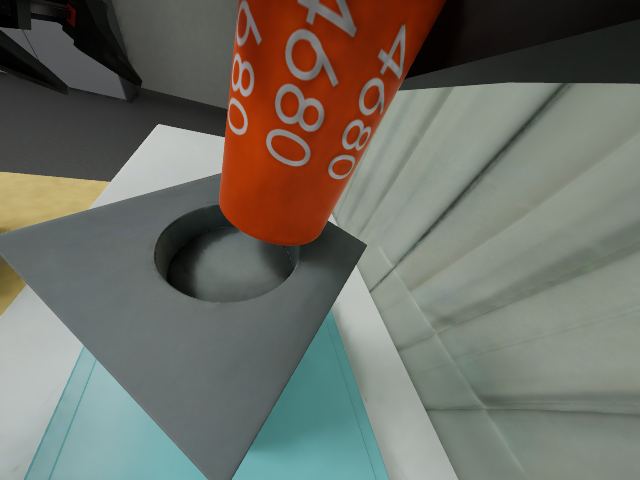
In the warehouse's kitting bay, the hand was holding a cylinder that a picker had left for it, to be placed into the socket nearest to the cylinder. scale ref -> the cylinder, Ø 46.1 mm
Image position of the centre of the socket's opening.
x=237, y=242

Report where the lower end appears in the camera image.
x=275, y=210

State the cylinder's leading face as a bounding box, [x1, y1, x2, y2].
[219, 182, 322, 246]

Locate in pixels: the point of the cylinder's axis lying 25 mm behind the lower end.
x=292, y=157

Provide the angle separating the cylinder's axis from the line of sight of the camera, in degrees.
58°

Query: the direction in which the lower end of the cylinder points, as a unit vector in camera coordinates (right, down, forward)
[-0.39, 0.72, 0.58]

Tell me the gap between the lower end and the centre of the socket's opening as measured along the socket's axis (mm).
7.2 mm

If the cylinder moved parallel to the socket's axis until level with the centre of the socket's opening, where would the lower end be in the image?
x=273, y=222

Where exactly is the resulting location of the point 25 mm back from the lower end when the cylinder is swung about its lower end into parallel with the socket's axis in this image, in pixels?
x=285, y=156

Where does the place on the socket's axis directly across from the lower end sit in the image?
x=237, y=229

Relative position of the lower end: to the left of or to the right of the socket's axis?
right

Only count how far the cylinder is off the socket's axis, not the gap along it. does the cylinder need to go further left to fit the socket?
yes

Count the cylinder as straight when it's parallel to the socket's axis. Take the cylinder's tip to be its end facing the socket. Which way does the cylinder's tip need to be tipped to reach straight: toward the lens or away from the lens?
Away from the lens, by 4°.

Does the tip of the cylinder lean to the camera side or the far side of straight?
It leans to the camera side, by 4°.

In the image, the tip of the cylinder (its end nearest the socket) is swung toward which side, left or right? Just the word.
left

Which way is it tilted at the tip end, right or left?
left

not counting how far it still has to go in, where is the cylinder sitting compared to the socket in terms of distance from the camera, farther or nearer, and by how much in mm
farther, 15.2 mm

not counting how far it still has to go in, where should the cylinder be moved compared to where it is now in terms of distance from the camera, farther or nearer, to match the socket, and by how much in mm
nearer, 15.2 mm

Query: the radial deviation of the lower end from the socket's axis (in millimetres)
20.8 mm
